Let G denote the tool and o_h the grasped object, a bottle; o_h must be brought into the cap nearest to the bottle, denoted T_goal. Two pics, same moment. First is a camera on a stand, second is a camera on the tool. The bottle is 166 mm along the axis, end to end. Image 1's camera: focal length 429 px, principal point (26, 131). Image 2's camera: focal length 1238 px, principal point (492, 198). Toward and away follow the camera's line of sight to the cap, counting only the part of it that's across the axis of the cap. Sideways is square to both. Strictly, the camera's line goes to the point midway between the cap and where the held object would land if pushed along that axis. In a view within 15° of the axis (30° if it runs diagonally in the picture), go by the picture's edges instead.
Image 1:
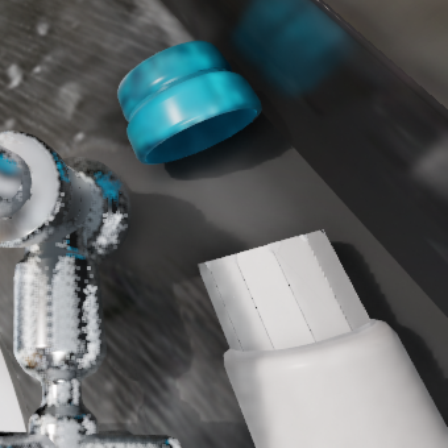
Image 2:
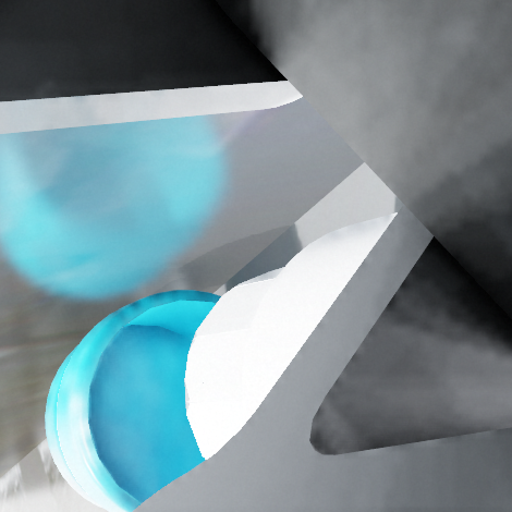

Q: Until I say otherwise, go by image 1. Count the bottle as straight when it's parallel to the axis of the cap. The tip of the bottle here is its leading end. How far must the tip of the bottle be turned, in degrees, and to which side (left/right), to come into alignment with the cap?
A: 3 degrees, left
